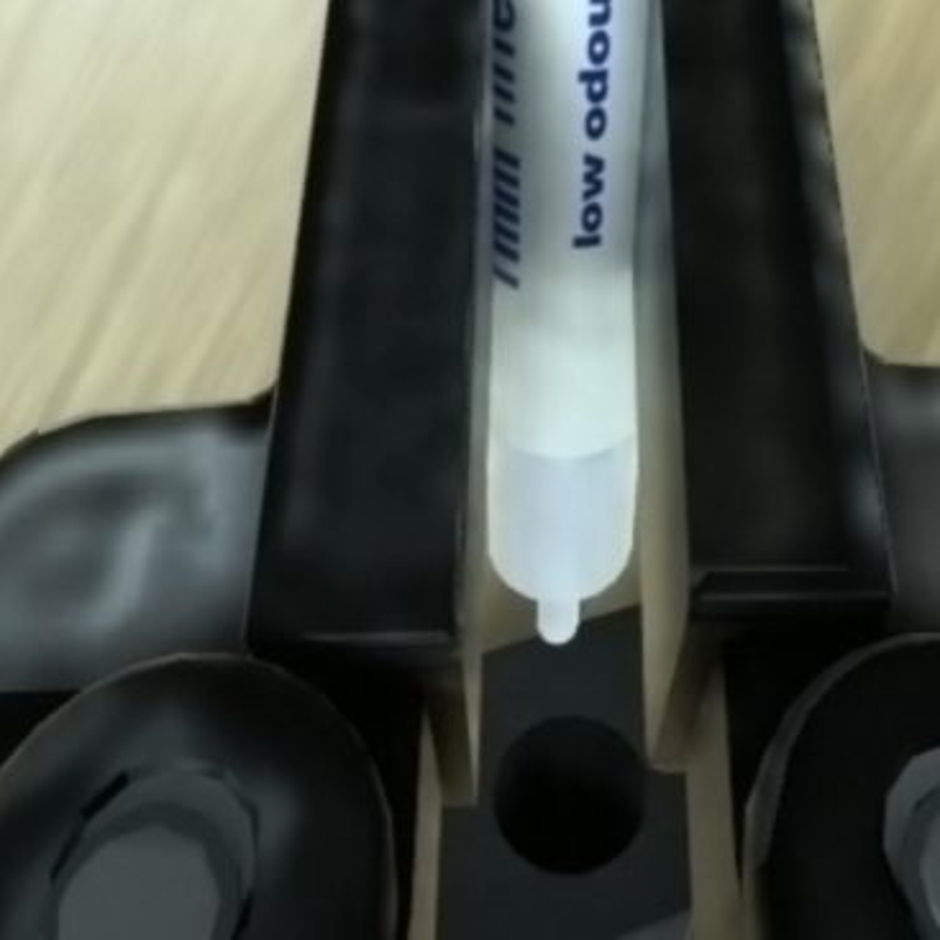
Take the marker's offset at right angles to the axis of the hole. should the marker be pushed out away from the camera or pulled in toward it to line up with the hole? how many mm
pushed out away from the camera, 2.6 mm
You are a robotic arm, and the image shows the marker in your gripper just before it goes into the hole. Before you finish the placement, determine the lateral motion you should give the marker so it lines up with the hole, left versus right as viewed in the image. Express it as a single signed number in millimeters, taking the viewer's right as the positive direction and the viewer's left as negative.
+1.7 mm
